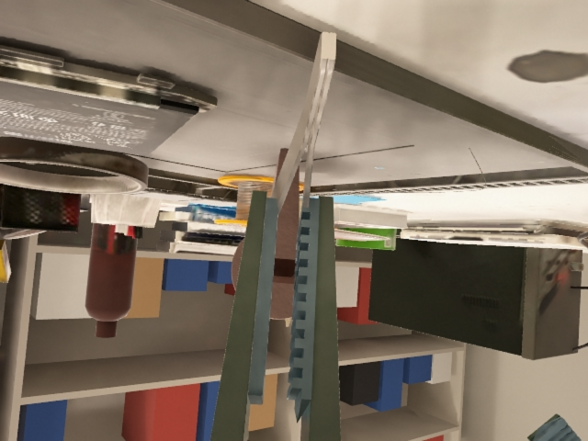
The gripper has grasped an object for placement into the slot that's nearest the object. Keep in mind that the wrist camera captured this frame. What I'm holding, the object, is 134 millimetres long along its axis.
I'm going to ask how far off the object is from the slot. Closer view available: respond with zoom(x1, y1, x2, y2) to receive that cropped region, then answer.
zoom(200, 220, 360, 380)
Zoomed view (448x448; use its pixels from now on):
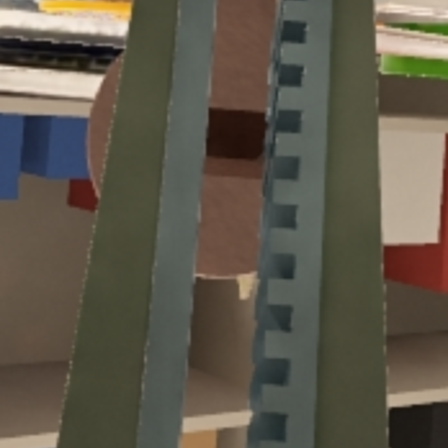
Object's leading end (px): (212, 124)
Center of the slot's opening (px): (223, 142)
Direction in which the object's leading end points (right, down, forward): [-0.09, 0.31, 0.95]
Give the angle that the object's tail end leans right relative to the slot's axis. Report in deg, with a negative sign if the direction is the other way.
1
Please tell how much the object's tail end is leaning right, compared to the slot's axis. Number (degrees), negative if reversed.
1
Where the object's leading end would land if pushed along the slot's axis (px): (211, 123)
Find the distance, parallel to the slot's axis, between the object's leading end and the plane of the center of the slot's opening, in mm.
Hard to tell from nearly end-on: about 0 to 6 mm. A look from the side would settle it.
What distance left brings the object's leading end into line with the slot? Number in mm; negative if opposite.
-1.7
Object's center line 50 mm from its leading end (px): (238, 21)
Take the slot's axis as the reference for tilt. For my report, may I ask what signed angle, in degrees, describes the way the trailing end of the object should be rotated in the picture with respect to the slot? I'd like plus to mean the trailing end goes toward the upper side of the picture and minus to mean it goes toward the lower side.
-16°
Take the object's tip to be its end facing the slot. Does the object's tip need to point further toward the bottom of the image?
No
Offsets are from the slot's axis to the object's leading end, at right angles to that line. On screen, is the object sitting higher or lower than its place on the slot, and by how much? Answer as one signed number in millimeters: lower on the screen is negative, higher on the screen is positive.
+2.8 mm
